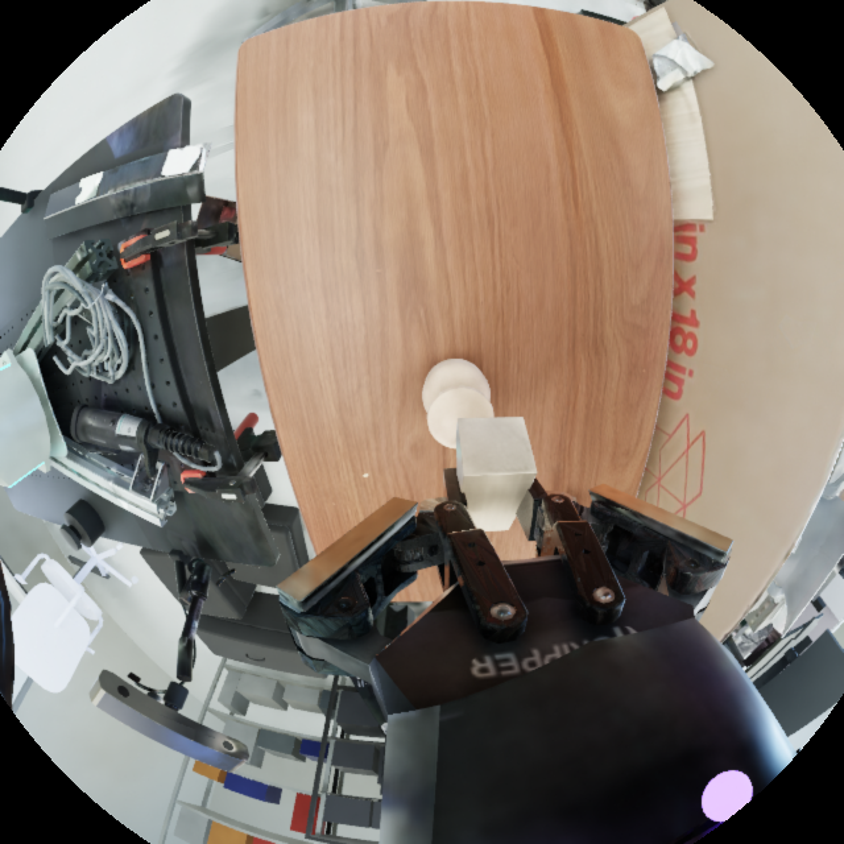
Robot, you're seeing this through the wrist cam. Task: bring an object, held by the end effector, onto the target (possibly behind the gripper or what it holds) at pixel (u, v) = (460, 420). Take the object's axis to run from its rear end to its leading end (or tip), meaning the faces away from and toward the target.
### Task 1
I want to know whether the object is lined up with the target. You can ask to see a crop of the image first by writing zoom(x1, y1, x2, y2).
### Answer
zoom(370, 350, 570, 550)
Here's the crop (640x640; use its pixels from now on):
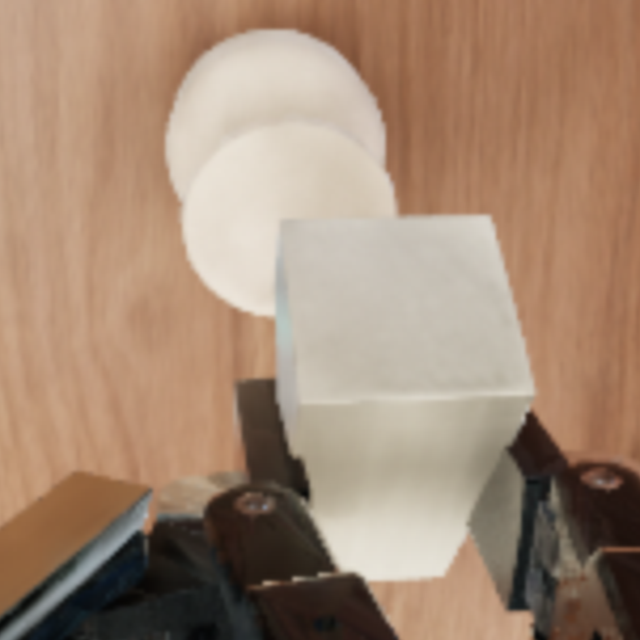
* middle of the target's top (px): (290, 225)
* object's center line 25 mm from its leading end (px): (379, 484)
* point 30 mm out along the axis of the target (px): (304, 302)
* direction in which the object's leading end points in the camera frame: [-0.01, -0.77, 0.63]
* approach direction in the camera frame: [0.03, -0.42, 0.91]
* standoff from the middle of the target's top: 40.5 mm
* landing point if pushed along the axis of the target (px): (333, 230)
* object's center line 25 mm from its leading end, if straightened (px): (384, 433)

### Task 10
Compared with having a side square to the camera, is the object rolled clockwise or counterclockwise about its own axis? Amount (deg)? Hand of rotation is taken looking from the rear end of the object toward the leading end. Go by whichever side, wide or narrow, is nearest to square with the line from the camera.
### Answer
clockwise, 11°

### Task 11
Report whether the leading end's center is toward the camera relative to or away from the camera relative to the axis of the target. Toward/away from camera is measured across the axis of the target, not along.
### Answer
away

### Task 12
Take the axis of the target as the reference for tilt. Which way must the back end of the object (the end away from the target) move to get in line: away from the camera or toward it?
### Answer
Toward it

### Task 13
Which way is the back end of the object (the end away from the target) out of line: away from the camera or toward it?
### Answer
Away from the camera
